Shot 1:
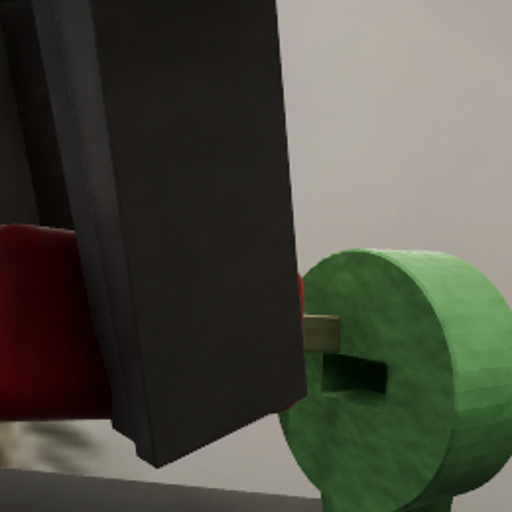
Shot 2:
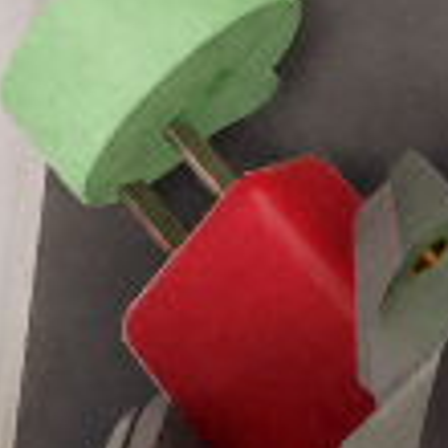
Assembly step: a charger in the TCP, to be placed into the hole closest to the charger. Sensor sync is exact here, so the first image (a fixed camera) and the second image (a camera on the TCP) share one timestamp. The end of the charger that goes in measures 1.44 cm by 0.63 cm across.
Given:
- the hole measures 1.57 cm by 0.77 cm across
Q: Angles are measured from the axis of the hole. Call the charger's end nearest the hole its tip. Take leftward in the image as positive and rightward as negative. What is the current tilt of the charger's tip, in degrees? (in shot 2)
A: -2°
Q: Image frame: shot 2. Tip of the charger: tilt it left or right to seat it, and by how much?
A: Left by 2°
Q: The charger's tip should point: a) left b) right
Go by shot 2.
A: a
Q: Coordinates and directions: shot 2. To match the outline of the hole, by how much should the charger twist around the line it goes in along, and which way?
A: Clockwise, 10°.
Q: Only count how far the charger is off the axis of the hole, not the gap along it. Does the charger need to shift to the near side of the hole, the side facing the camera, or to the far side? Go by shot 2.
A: far
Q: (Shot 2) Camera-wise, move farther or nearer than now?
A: Farther
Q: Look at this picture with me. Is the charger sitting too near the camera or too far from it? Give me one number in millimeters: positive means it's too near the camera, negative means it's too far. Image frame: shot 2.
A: +3 mm
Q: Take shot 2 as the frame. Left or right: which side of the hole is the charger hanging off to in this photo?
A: left
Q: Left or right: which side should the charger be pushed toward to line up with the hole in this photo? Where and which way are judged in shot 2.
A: right
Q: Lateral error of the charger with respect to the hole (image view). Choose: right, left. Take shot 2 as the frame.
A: Left
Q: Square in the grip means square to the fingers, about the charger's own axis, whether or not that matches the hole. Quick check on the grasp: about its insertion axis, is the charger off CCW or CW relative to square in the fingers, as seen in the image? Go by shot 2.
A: CCW
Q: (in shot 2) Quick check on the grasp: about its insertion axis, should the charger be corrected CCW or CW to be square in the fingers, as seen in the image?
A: CW
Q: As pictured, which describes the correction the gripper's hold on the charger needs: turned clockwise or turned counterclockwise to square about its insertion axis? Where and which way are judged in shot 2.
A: It needs to be turned clockwise.
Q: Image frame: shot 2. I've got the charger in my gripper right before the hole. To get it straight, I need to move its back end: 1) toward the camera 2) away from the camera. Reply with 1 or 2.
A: 2
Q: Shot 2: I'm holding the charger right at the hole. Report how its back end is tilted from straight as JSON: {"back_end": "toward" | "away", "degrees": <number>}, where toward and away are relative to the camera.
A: {"back_end": "toward", "degrees": 4}
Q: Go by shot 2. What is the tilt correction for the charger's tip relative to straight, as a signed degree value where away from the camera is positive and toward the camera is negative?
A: -4°
